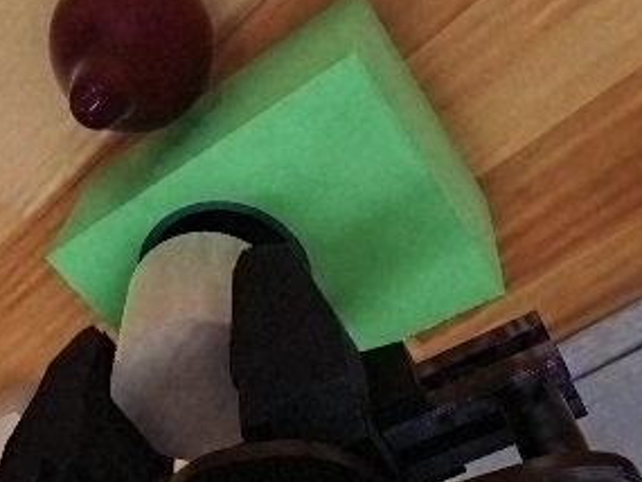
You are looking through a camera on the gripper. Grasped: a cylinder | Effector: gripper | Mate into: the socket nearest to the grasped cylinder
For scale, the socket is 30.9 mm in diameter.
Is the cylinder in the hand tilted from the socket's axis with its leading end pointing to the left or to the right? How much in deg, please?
left, 6°
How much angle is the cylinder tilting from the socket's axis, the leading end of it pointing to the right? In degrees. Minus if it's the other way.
-6
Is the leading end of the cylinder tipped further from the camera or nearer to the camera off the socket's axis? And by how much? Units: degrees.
further, 5°
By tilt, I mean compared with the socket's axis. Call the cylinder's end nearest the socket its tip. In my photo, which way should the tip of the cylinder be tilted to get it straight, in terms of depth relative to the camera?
Toward the camera
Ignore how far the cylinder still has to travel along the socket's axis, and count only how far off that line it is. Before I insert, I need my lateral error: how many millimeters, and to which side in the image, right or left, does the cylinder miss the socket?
2.5 mm, left
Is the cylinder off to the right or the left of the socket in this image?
The left
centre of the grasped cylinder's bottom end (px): (205, 300)
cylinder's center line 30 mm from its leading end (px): (200, 395)
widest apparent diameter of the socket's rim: 157 px
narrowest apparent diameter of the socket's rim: 131 px
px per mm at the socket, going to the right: 5.1
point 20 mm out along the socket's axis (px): (208, 341)
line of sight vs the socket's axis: 34°
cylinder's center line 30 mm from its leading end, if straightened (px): (176, 404)
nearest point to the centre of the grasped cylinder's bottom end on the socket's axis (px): (218, 301)
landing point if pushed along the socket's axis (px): (211, 278)
